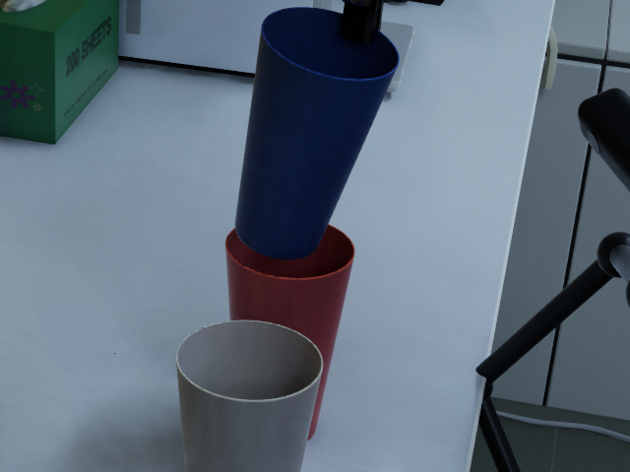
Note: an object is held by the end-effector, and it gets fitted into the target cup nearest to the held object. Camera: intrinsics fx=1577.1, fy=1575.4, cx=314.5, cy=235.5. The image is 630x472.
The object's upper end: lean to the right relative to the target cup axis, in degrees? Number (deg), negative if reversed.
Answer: +9.6
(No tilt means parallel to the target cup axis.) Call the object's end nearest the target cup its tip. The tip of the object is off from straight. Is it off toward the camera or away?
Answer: away
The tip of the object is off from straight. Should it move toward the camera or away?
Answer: toward
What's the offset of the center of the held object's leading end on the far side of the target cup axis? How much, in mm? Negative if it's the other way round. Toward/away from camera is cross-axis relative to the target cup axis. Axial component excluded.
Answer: -6.7
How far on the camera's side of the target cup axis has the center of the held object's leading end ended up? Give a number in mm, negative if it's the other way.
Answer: +6.7
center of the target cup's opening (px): (290, 246)
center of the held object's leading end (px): (276, 235)
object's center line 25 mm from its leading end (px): (284, 206)
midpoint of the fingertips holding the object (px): (360, 38)
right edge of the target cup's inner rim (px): (353, 251)
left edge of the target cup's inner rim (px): (226, 241)
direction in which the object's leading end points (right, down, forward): [-0.24, 0.80, 0.55]
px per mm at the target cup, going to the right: 1.4
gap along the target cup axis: 11.9 mm
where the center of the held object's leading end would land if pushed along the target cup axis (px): (275, 250)
